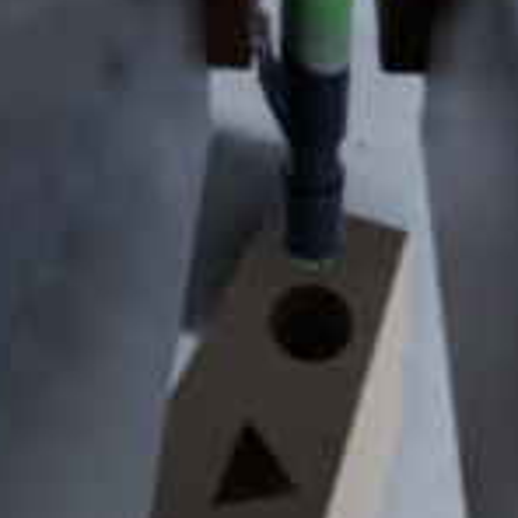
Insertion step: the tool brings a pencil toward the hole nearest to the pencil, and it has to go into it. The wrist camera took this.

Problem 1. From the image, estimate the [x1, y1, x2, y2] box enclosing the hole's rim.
[269, 284, 353, 362]

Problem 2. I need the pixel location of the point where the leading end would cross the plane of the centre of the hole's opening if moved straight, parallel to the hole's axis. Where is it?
[309, 355]

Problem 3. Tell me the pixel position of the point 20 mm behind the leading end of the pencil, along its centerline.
[313, 127]

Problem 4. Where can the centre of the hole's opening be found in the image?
[311, 321]

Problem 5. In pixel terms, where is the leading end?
[311, 238]

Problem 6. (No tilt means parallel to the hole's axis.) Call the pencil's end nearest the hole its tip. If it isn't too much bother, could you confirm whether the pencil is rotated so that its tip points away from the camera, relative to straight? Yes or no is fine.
Yes

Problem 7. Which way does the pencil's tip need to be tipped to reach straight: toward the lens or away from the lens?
Toward the lens, by 6°.

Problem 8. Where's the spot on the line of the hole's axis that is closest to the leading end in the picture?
[312, 208]

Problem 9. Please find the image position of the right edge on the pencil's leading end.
[342, 239]

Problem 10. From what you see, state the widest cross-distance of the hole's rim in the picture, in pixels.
84

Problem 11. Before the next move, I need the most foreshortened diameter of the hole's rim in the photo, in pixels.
77

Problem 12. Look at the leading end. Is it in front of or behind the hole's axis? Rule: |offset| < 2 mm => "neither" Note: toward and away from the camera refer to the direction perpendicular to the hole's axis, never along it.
In front

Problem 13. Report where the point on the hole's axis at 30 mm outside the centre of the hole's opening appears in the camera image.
[313, 156]
